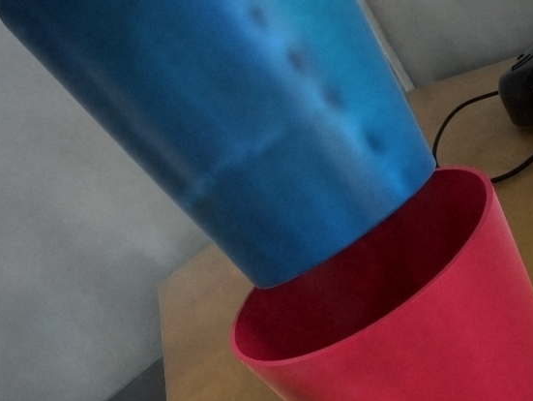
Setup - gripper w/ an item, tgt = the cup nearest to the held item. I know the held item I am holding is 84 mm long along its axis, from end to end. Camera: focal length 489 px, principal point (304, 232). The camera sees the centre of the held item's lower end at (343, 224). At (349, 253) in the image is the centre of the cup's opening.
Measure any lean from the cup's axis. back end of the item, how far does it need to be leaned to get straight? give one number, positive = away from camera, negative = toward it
-8.6°
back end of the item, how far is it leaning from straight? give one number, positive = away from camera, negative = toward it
+8.6°
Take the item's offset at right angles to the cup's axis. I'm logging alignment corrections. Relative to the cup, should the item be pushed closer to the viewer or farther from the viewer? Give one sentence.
It should be pushed closer to the viewer.
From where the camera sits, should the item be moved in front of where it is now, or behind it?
in front
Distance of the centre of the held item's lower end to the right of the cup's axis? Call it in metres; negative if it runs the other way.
0.0031
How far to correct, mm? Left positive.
3.1 mm
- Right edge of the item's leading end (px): (432, 161)
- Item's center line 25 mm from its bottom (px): (288, 145)
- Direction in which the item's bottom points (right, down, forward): [0.58, 0.81, 0.13]
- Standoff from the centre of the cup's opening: 0.0062 m
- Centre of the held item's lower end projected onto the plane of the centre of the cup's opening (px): (356, 242)
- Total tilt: 8.7°
